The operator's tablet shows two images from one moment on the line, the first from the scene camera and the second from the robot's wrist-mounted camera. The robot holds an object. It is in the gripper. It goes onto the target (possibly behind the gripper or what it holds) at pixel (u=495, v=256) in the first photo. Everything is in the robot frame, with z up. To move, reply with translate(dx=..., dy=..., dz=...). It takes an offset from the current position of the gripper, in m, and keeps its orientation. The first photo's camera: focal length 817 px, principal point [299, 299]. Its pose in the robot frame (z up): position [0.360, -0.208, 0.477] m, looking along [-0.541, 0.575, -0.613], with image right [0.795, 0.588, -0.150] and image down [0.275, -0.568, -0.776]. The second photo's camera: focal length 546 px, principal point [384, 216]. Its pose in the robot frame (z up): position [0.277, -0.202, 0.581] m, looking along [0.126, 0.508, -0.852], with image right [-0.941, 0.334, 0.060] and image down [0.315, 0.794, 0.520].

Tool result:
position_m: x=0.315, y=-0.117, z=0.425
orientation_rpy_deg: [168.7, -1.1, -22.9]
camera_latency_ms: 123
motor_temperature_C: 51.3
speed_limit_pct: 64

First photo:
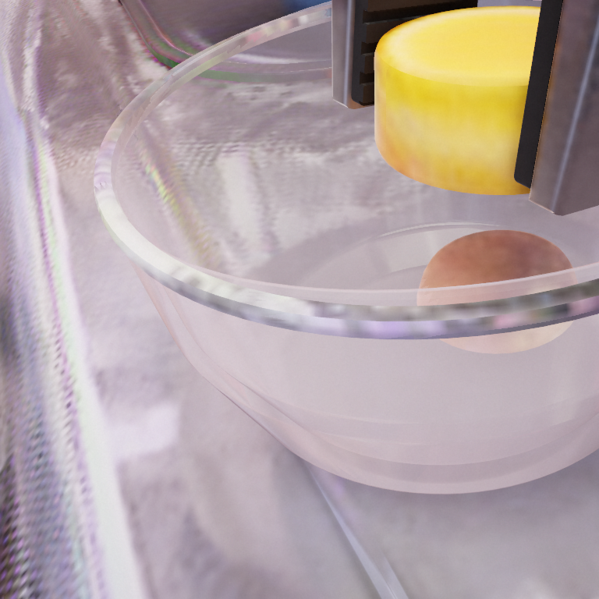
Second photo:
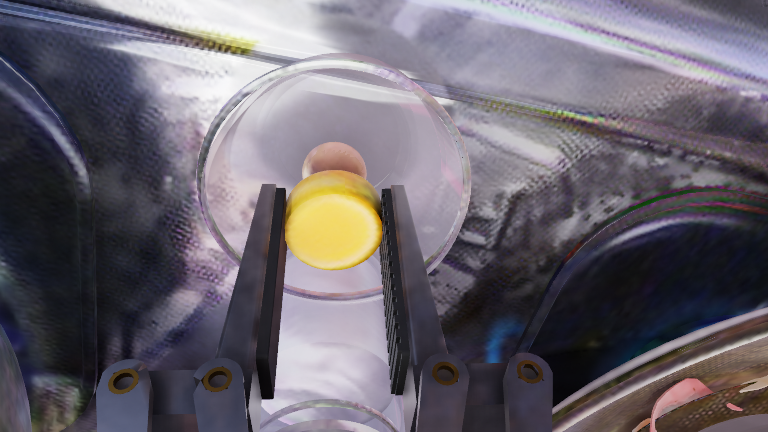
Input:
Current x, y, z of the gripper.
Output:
x=0.315, y=-0.117, z=0.425
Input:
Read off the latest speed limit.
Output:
64%
